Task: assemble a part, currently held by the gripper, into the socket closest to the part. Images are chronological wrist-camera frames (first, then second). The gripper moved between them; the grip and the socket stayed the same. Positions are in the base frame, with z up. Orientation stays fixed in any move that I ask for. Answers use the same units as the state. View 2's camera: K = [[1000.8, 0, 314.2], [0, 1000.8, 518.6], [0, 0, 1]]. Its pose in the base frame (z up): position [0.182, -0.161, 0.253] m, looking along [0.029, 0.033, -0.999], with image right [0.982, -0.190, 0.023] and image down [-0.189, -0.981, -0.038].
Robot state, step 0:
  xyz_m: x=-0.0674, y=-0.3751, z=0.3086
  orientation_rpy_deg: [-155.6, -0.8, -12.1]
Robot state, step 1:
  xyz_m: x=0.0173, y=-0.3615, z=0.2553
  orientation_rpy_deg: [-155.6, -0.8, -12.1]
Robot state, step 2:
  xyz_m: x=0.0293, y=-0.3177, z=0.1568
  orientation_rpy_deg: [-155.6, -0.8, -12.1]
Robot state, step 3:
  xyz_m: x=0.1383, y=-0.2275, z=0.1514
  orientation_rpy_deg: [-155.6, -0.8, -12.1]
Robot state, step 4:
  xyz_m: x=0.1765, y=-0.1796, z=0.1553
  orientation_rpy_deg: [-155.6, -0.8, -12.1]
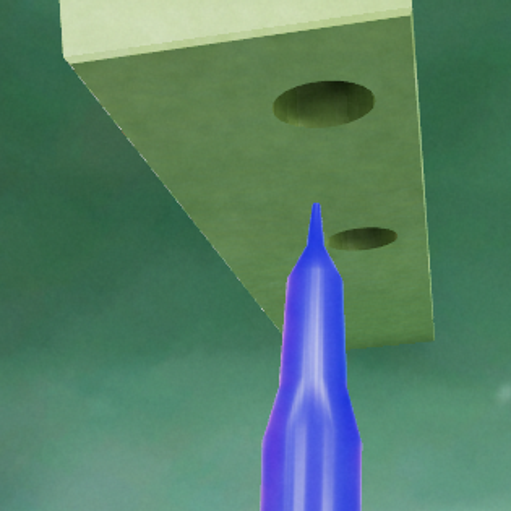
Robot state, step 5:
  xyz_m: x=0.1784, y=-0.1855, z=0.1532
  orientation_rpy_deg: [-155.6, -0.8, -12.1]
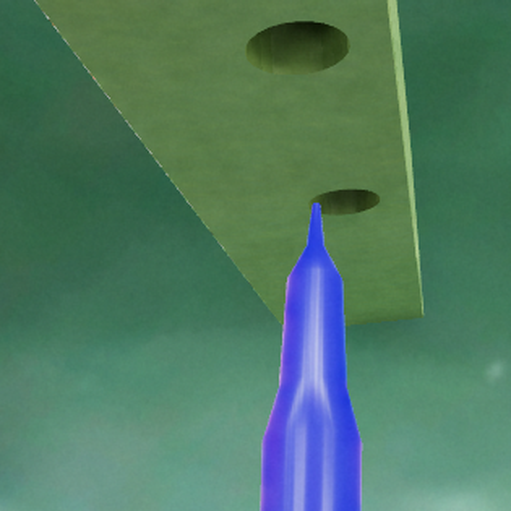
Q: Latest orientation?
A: [-155.6, -0.8, -12.1]
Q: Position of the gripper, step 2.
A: x=0.0293, y=-0.3177, z=0.1568
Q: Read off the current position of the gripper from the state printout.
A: x=0.1784, y=-0.1855, z=0.1532
